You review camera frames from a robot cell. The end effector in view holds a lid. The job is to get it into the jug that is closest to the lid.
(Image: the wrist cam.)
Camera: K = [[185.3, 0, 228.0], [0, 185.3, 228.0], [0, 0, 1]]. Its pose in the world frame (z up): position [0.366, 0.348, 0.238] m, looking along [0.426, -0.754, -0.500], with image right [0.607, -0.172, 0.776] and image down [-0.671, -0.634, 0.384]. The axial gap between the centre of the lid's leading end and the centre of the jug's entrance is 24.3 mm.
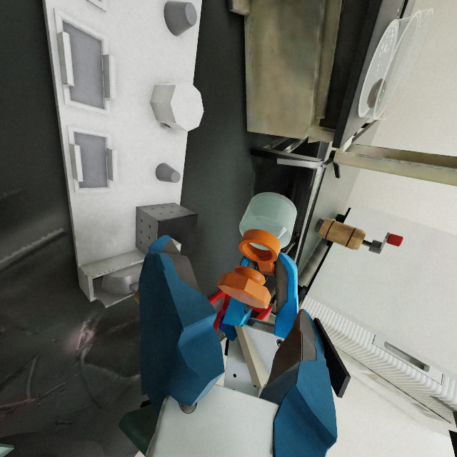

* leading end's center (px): (250, 273)
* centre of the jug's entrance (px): (257, 252)
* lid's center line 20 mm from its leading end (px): (242, 293)
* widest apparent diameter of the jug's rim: 32 px
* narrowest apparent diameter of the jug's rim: 16 px
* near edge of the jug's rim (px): (259, 244)
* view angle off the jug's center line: 60°
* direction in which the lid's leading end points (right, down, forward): [0.40, -0.79, 0.46]
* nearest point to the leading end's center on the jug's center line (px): (249, 273)
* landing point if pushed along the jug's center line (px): (257, 251)
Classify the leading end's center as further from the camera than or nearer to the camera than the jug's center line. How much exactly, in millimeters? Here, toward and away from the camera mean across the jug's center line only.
nearer, 2.0 mm
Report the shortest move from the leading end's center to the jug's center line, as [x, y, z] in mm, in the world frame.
[-0.2, -1.8, -0.9]
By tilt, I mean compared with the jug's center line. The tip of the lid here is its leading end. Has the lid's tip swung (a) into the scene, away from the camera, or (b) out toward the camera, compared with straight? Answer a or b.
b
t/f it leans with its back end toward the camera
false
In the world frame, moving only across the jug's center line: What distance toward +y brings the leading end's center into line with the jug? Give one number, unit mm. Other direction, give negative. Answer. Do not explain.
-1.8
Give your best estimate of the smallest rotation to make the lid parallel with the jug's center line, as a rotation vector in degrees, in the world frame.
[-1, 3, -5]
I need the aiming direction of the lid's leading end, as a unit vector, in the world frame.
[0.97, 0.09, -0.22]
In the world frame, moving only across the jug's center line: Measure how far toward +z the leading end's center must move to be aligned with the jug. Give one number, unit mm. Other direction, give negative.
-0.9
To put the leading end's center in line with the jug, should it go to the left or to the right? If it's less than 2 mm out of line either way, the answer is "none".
none
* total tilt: 6°
